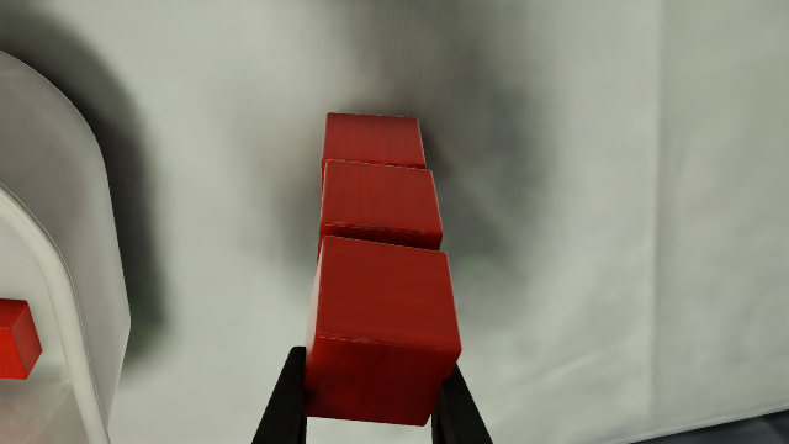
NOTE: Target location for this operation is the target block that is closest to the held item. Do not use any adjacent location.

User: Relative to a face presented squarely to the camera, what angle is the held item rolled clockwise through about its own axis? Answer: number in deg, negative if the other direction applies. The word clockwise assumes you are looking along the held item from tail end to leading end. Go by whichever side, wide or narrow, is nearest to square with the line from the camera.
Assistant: 12.2
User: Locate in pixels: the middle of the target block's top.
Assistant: (375, 273)
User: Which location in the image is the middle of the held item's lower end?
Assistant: (374, 284)
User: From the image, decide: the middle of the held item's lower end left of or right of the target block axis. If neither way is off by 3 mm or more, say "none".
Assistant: none
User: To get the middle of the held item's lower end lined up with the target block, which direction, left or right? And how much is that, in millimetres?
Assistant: right, 0.3 mm
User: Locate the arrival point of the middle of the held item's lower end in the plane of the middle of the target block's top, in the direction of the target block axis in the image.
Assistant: (374, 278)
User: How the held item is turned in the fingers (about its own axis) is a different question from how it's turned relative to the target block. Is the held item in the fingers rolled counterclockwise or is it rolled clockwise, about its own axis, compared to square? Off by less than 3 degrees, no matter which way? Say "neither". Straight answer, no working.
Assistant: clockwise
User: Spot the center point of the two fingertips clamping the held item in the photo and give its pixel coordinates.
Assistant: (370, 357)
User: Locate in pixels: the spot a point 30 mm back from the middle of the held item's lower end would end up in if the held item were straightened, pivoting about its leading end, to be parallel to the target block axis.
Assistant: (377, 377)
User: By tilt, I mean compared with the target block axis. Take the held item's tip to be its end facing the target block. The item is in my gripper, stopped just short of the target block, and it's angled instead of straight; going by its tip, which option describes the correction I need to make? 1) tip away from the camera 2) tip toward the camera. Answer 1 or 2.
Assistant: 1
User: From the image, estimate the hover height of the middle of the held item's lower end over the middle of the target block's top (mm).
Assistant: 2.6 mm
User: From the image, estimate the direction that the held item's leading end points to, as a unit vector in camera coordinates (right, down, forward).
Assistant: [-0.04, -0.65, 0.76]
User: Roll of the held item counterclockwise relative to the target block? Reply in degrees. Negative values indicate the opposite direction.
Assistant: -4.1
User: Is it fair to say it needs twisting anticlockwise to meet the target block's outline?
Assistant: Yes
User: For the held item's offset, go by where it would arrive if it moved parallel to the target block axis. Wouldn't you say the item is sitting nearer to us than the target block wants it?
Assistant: No
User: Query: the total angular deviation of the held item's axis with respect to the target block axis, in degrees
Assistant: 3.7 degrees
